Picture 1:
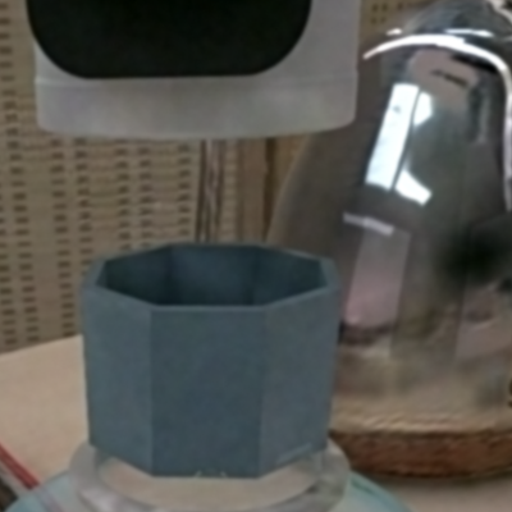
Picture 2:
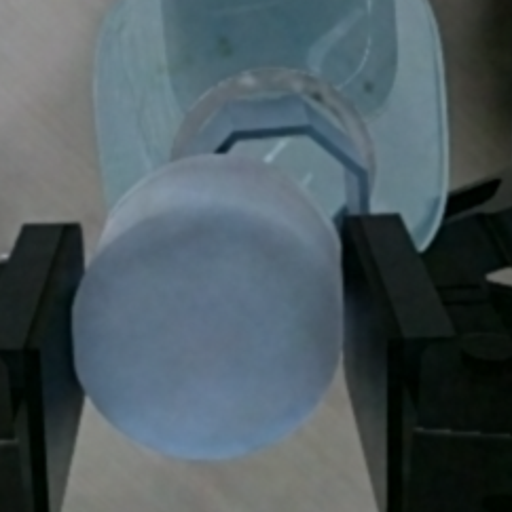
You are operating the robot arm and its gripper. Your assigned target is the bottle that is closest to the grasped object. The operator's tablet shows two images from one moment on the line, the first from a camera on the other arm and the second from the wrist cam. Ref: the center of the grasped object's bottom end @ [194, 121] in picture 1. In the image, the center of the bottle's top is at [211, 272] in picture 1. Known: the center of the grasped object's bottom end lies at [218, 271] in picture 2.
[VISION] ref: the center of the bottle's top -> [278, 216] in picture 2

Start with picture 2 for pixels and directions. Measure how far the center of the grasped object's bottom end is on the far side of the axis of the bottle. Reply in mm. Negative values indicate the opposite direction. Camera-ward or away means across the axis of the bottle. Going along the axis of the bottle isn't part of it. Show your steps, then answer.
Picture 2: leading end at [218, 271], bottle at [278, 216]
Picture 1: leading end at [194, 121], bottle at [211, 272]
Let g be the gap along the axis, d the offset away from picture 2's camera, and s the offset to the right in picture 2
s ≈ -9.2 mm
In picture 2 it looks 4.9 mm out along the axis: 0.35 g + 0.93 d + 0.07 s = 4.9
In picture 1 it looks 14.5 mm out along the axis: 0.97 g - 0.02 d - 0.25 s = 14.5
Solving: g = 12.6 mm, d = 1.2 mm
So: +1.2
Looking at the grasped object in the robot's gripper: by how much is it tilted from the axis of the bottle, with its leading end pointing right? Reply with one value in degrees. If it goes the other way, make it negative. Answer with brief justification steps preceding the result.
Leading end at [218, 271]
20 mm back along its center line: [221, 339]
If it were straight, that would be at [226, 338]
The difference has a component of 5.0 px left
At about 8.81 px/mm, that's 5.0 / 8.81 = 0.6 mm
Its back end leans asin(0.6 / 20) = 2° that way, so its leading end points right
So: +2
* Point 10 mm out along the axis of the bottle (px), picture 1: [213, 165]
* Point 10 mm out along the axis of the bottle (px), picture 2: [285, 242]
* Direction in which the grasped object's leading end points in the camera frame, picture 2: [-0.01, -0.22, 0.97]
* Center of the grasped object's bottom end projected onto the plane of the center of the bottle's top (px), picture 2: [215, 236]
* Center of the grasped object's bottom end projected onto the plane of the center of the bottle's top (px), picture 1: [194, 250]
